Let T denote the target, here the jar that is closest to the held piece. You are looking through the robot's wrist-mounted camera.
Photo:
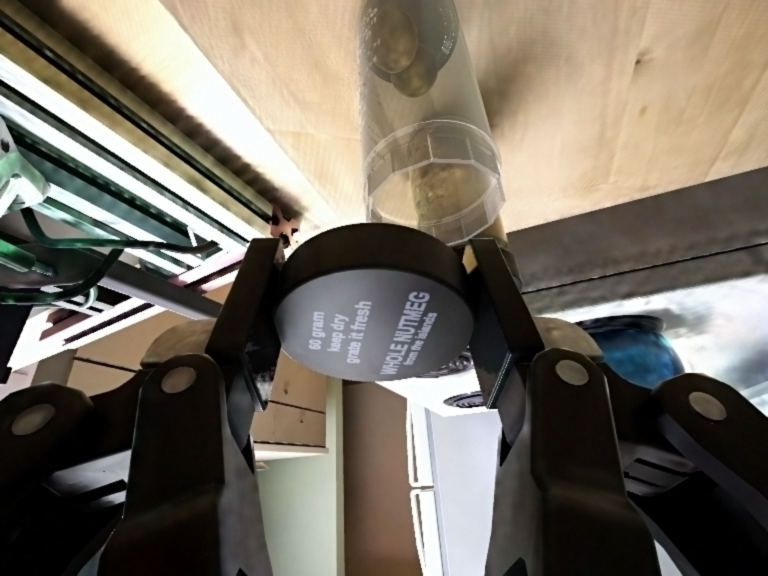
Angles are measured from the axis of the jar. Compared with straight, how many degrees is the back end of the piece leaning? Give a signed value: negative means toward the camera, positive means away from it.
-13°
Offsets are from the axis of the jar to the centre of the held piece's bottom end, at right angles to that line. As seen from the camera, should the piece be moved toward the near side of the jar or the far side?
far
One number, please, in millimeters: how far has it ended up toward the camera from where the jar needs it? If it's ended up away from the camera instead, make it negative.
+6.6 mm
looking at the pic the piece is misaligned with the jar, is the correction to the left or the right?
to the right
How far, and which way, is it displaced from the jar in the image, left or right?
20.1 mm left
